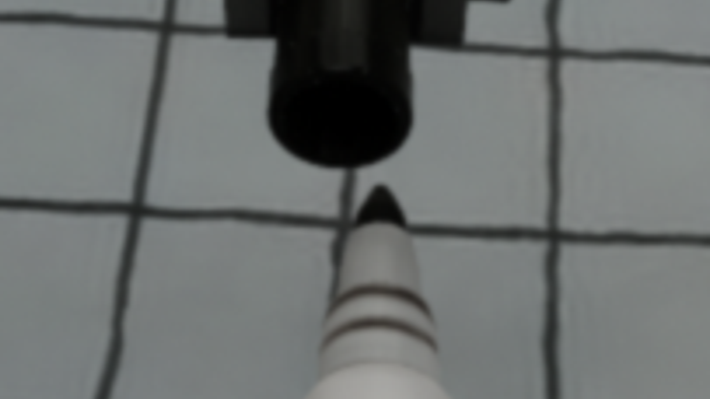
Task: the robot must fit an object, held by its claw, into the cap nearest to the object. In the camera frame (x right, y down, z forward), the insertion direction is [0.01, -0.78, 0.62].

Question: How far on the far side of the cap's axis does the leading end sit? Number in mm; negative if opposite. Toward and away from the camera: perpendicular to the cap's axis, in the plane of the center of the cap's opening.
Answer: -2.2
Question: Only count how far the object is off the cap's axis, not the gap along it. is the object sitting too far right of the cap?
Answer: yes
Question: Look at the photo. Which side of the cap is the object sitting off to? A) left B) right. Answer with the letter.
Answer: B
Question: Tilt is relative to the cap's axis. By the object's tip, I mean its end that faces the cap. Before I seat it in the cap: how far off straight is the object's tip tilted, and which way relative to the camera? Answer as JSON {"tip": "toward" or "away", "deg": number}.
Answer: {"tip": "away", "deg": 2}
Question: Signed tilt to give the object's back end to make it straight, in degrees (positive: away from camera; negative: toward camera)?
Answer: +2°
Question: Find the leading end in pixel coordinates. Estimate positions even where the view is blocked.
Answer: (381, 188)
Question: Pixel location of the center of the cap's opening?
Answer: (340, 122)
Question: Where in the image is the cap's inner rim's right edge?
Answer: (398, 124)
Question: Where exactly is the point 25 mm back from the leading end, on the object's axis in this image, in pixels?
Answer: (378, 372)
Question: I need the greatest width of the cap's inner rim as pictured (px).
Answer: 116 px
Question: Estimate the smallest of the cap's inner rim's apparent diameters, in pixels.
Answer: 80 px
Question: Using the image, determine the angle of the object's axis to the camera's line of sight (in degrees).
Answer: 46°
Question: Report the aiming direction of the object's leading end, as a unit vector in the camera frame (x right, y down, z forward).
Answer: [0.00, -0.76, 0.65]
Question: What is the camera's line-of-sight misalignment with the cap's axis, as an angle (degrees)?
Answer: 46°
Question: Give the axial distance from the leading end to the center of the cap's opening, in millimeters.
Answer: 11.4 mm
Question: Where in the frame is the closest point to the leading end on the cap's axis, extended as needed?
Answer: (337, 200)
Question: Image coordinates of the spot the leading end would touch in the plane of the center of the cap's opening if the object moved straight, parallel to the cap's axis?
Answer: (382, 110)
